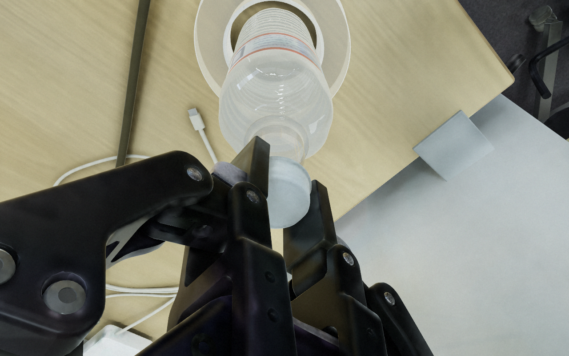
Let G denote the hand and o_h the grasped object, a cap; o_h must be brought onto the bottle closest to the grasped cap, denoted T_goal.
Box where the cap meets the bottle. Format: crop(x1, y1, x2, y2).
crop(220, 110, 340, 230)
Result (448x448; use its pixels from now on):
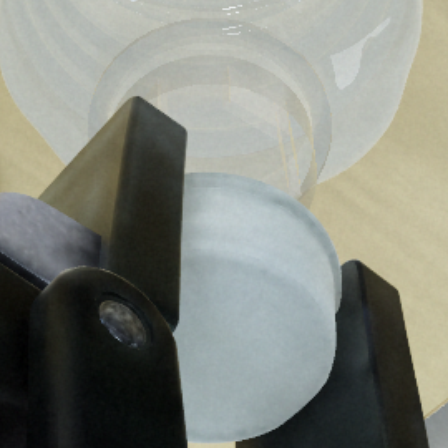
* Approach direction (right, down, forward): [-0.03, -0.57, 0.82]
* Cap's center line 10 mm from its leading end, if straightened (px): (209, 340)
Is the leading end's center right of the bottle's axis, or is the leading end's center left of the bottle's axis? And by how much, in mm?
0.3 mm left
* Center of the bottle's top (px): (210, 180)
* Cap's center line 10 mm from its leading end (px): (206, 340)
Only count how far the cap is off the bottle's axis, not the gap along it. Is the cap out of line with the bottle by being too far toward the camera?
No
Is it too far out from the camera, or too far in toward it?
Too far out from the camera, 3.1 mm.
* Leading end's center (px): (209, 283)
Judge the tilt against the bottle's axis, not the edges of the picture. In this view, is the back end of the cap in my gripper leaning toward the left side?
Yes
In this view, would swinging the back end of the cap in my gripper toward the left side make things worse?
Yes
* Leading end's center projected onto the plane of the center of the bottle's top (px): (208, 202)
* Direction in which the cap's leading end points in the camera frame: [0.01, -0.58, 0.82]
